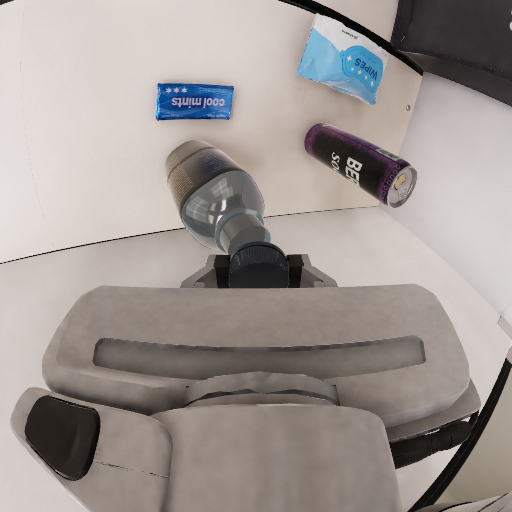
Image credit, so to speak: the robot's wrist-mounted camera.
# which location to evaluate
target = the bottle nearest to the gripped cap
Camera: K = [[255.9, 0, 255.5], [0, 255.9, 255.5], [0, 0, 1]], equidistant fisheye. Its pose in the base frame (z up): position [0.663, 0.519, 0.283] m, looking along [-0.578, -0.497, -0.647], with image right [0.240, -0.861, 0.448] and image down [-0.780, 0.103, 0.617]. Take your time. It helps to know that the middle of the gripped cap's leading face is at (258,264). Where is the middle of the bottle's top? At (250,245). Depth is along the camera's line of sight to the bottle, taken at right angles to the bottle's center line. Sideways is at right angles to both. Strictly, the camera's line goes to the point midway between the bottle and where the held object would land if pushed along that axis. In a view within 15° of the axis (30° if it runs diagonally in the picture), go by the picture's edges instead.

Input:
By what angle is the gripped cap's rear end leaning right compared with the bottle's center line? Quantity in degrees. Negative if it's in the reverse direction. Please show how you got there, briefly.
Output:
Leading end at (258,264)
10 mm back along its center line: (258,274)
If it were straight, that would be at (265,274)
The difference has a component of 5.8 px left
At about 1.54 px/mm, that's 5.8 / 1.54 = 3.8 mm
Its rear end leans asin(3.8 / 10) = 22° that way, so its leading end points right
Final answer: -22
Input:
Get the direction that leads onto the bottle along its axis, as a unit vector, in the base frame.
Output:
[0.00, 0.00, -1.00]
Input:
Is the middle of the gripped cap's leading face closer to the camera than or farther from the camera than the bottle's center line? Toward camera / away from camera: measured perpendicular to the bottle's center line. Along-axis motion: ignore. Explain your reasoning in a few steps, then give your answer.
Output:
Leading end at (258,264), bottle at (250,245)
Gap along the axis ≈ 12.1 mm
Pushed straight on, it lands at (250,253)
Its miss has a component of 6.8 px farther from the camera
Scale that way ≈ 0.96 px/mm
Offset = 6.8 / 0.96 = 7.1 mm
Final answer: Farther
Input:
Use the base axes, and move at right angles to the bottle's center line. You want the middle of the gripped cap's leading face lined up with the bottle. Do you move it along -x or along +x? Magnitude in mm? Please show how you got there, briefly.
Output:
Move right ≈ 2.6 mm, along [0.65, -0.76, 0.00]
Move farther from the camera ≈ -7.1 mm, along [-0.76, -0.65, 0.00]
x: 2.6 × 0.65 + -7.1 × -0.76 = 7.1 mm
Final answer: 7.1 mm +x
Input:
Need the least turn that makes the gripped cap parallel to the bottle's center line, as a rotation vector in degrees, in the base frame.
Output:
[27, 3, 0]
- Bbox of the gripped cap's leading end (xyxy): [230, 241, 287, 284]
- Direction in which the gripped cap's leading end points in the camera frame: [0.00, -0.63, 0.77]
